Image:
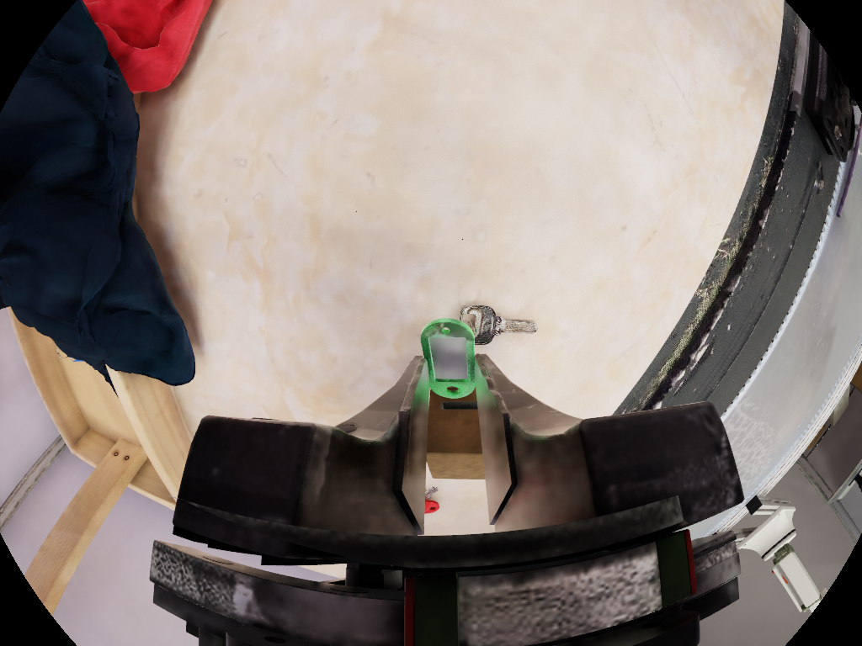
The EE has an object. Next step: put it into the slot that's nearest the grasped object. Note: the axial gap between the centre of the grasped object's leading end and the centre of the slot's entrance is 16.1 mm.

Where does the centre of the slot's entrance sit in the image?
(464,405)
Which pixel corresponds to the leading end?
(453,396)
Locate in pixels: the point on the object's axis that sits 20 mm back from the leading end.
(450,369)
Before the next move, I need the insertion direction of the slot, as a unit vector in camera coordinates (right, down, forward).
[0.12, 0.71, 0.69]
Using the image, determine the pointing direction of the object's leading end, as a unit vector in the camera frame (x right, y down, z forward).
[0.11, 0.76, 0.64]
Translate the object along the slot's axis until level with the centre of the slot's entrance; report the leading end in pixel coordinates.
(455,412)
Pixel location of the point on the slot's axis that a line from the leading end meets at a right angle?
(463,388)
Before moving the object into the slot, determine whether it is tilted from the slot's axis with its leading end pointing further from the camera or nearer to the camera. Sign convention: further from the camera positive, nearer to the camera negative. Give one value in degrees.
-4
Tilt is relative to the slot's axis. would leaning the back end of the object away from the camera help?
no
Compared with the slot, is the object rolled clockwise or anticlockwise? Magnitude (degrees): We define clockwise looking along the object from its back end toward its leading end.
1° clockwise
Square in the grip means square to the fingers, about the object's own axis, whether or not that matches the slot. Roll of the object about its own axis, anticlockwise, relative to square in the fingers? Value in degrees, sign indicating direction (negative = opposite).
-7
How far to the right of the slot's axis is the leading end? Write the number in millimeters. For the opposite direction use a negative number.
-5
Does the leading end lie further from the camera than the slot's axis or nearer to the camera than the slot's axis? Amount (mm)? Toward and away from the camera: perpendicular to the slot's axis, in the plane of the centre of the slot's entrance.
4 mm nearer
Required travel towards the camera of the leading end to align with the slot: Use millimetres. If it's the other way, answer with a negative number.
-4
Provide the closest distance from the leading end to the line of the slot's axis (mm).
7
